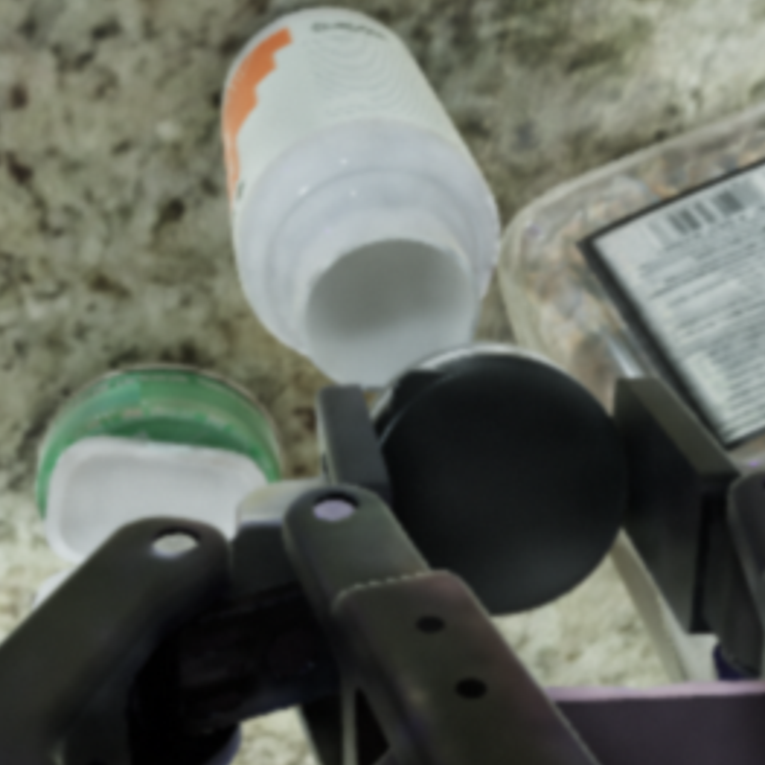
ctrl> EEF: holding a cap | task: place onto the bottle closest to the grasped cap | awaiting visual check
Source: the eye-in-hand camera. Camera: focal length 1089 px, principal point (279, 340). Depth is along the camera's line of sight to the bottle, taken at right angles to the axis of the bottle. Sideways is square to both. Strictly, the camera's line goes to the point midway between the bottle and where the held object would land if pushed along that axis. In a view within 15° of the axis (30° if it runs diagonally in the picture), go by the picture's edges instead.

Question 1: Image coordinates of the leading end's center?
(479, 465)
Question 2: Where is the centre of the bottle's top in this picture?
(389, 315)
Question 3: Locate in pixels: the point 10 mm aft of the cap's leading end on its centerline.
(490, 483)
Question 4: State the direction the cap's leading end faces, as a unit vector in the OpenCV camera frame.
[0.02, -0.16, 0.99]
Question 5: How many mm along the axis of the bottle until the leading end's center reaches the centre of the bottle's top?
24.1 mm
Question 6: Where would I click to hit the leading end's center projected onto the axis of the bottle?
(416, 397)
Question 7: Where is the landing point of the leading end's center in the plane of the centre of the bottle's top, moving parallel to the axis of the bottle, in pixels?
(446, 379)
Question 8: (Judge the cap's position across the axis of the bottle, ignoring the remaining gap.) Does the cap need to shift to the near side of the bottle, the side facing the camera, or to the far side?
near
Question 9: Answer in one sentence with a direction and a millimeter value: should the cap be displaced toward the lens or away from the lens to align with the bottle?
It should be displaced 16.8 mm toward the lens.
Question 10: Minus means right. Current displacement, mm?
-5.6 mm
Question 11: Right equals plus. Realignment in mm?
-5.6 mm
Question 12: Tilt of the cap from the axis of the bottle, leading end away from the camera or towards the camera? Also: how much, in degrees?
Away, 24°
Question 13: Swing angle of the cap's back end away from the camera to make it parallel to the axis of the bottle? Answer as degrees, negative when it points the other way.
24
